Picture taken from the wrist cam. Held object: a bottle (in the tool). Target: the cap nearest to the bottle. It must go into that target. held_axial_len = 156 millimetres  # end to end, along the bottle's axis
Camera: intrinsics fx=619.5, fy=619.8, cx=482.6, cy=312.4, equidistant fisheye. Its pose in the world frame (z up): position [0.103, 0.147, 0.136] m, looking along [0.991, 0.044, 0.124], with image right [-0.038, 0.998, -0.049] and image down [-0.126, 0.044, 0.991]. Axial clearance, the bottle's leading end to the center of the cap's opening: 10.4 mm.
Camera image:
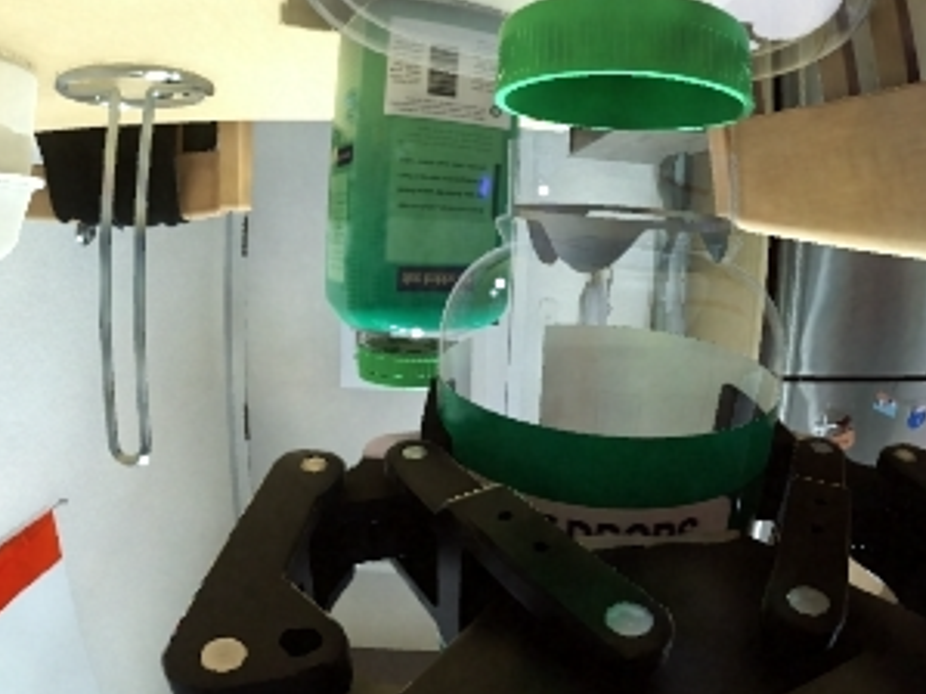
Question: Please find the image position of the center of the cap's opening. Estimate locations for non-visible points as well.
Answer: (624,104)
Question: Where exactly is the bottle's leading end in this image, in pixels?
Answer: (623,145)
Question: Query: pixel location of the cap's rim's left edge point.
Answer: (504,101)
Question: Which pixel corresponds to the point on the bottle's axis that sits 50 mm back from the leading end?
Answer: (610,364)
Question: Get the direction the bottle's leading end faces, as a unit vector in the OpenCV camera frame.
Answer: [0.02, -0.97, -0.23]
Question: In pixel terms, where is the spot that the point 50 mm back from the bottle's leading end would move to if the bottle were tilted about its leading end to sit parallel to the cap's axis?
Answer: (610,370)
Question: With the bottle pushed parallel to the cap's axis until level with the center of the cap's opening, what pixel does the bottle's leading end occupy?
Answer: (625,100)
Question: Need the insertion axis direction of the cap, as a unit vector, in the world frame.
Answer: [0.00, 0.00, -1.00]
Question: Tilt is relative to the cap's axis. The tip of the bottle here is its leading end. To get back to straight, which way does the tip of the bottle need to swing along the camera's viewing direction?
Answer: Away from the camera
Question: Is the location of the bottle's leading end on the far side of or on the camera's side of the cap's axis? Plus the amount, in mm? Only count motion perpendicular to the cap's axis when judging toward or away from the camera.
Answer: Can't tell exactly from this view: probably between 15.0 mm to the camera's side and 1.0 mm to the camera's side. I'd look again from closer, or from another side.
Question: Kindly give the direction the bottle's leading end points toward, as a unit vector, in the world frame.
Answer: [-0.11, -0.03, -0.99]
